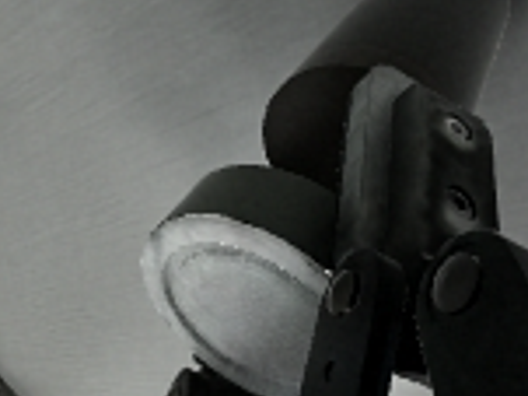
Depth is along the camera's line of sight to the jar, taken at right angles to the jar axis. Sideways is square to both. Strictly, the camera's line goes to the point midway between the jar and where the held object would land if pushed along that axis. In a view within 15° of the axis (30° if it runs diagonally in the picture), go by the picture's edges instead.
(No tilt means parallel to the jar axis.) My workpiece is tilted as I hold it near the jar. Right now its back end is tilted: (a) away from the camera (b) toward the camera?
a
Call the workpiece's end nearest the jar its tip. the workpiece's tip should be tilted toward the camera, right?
no
